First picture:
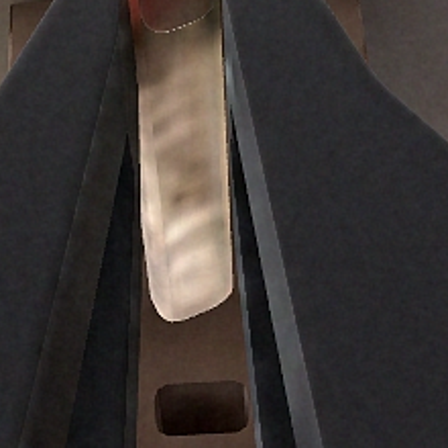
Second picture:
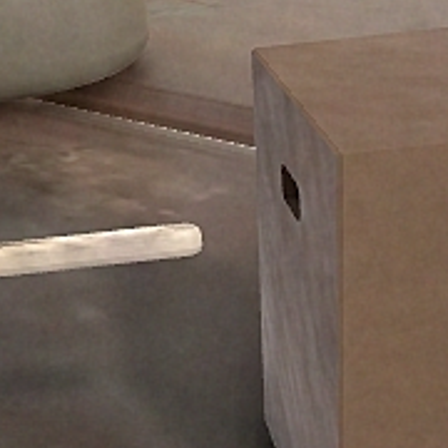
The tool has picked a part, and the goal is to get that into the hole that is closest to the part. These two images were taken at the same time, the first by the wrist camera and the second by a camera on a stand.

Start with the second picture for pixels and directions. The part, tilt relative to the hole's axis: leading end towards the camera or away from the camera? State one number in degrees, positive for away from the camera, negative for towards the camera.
0

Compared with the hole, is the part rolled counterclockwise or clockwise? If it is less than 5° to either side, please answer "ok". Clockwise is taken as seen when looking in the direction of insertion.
counterclockwise

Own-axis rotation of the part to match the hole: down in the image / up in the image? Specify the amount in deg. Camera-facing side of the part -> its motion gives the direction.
21° down

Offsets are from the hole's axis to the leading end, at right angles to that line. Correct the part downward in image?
No

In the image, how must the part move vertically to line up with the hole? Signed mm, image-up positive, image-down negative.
+5.0 mm

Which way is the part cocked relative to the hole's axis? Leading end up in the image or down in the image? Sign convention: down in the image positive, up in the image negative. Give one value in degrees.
0

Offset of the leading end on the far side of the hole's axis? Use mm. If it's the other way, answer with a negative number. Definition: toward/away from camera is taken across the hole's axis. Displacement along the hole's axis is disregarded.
2.4
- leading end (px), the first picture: (193, 301)
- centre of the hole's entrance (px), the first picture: (201, 408)
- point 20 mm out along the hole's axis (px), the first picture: (194, 320)
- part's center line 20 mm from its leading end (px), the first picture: (184, 199)
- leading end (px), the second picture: (200, 237)
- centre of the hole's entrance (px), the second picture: (290, 192)
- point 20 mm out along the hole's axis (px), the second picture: (149, 207)
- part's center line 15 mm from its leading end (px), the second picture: (95, 249)
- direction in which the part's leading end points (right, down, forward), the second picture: [0.99, -0.11, 0.00]
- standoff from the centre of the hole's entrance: 13.1 mm
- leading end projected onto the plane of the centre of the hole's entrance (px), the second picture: (291, 227)
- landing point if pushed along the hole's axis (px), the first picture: (197, 359)

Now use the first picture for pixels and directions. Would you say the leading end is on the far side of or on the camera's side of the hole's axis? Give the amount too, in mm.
5.5 mm to the far side

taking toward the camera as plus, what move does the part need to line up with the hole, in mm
+5.5 mm
